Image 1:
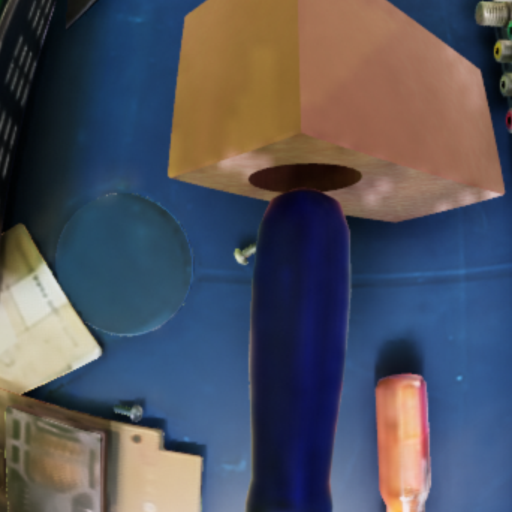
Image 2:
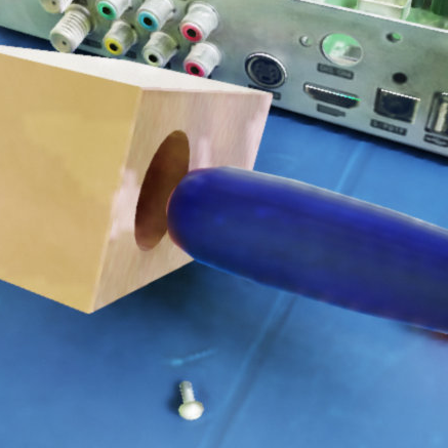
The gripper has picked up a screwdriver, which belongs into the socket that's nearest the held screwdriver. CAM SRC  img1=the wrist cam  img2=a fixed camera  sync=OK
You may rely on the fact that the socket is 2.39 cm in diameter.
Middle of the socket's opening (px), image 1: (305, 180)
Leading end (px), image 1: (306, 194)
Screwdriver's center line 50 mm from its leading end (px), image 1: (293, 430)
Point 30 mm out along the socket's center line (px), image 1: (309, 322)
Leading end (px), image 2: (176, 203)
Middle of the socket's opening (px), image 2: (163, 191)
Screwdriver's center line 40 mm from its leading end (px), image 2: (388, 265)
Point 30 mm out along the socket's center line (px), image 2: (320, 239)
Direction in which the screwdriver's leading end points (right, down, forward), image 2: [-0.77, -0.28, 0.57]
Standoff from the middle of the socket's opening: 2.4 mm
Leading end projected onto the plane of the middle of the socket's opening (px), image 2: (165, 199)
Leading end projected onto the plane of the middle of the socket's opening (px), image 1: (305, 183)
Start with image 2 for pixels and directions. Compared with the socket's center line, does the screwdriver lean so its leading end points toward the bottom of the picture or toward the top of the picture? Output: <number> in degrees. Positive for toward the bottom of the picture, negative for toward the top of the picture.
1
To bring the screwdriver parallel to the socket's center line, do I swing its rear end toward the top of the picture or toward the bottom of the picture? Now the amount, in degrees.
Down, 1°
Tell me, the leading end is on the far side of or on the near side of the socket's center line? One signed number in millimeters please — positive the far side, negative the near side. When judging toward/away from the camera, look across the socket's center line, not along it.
2.5
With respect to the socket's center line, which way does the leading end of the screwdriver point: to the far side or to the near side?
Far side
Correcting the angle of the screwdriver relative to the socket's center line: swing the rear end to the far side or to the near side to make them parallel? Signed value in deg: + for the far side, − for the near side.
9
